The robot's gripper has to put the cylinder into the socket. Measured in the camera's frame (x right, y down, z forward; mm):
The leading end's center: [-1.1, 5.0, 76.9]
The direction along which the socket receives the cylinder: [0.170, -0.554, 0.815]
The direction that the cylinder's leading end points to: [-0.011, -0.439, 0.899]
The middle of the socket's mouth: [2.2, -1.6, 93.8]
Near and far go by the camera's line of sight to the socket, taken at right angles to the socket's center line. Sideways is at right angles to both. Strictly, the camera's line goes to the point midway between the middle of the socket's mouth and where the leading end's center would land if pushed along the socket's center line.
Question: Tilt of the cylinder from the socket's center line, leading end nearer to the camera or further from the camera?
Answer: further

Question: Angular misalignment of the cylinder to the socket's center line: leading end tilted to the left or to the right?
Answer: left

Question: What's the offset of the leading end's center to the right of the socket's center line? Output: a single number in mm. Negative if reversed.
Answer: -1

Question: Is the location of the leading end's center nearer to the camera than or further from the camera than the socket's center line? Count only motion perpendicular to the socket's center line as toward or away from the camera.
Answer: nearer
